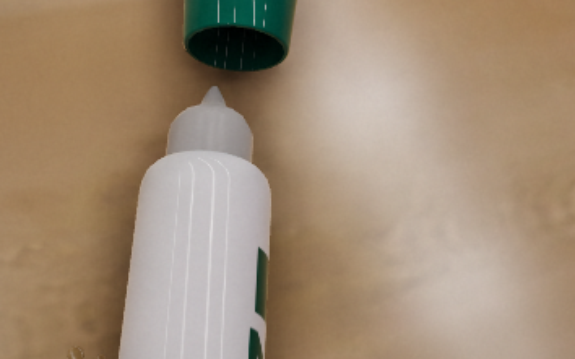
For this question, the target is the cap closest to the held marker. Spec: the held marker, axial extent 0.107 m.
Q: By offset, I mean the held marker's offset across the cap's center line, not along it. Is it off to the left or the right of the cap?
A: left
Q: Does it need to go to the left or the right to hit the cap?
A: right
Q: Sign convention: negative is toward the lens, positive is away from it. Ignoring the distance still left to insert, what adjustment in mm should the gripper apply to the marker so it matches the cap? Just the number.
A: -3.9
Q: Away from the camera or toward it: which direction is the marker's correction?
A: Toward the camera.
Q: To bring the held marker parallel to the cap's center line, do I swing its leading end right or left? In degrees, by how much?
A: 1 degree right
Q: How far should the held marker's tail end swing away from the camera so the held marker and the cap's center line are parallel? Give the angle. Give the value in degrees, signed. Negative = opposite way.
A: +10
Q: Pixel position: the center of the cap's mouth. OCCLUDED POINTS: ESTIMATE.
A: (236, 49)
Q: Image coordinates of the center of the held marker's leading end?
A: (214, 88)
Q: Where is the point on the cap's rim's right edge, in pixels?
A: (284, 54)
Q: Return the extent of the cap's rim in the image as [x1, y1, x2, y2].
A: [188, 26, 284, 70]
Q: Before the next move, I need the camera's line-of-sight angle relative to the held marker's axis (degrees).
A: 55
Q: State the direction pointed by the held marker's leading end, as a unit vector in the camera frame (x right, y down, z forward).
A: [0.02, -0.85, 0.53]
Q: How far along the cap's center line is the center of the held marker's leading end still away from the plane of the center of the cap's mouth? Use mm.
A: 4.5 mm
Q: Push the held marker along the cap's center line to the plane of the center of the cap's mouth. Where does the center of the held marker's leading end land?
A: (217, 59)
